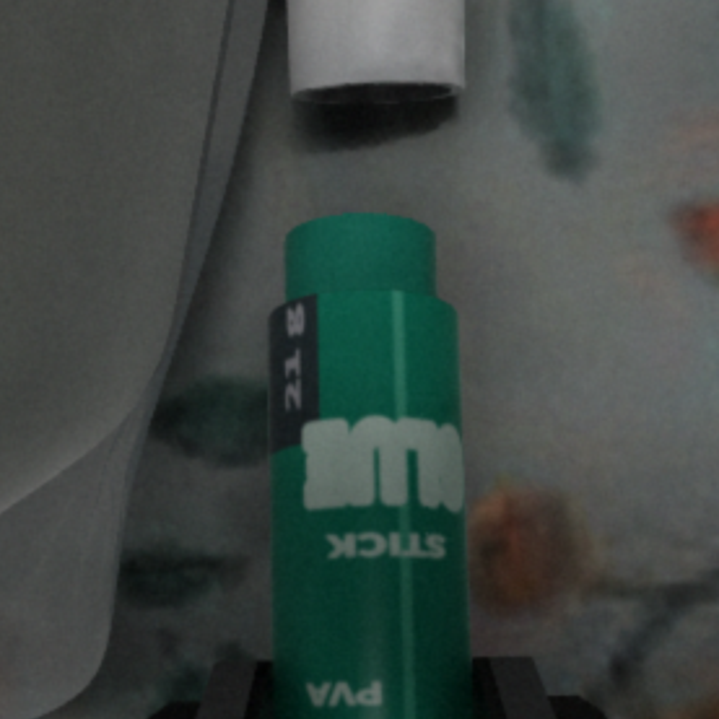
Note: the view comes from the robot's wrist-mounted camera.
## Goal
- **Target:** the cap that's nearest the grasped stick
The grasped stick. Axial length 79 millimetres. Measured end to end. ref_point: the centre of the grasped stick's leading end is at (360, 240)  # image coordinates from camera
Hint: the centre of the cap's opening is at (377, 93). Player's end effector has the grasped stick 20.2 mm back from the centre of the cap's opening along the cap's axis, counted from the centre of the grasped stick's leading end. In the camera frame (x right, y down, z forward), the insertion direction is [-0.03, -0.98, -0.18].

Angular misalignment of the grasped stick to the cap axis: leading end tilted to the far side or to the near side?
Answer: far side
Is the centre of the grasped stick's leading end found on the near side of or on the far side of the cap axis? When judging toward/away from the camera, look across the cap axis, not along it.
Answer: near side
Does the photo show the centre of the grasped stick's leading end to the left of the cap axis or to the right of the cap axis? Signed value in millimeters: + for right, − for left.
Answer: -2.8
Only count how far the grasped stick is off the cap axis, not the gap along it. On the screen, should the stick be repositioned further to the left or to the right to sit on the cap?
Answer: It should be repositioned further to the right.
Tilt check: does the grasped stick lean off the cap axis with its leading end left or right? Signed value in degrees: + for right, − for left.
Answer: 0
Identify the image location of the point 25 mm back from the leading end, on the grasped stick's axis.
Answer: (365, 432)
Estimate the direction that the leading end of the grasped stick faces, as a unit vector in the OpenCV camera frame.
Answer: [-0.02, -0.99, 0.17]
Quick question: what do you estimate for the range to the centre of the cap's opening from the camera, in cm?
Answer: 19.2 cm
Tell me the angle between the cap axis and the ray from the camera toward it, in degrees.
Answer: 83
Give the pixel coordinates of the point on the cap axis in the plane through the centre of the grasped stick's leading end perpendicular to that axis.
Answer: (381, 241)
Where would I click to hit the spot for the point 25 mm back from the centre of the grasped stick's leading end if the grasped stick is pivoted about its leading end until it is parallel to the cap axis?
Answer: (365, 435)
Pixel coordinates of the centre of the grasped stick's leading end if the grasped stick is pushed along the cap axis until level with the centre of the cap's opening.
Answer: (355, 75)
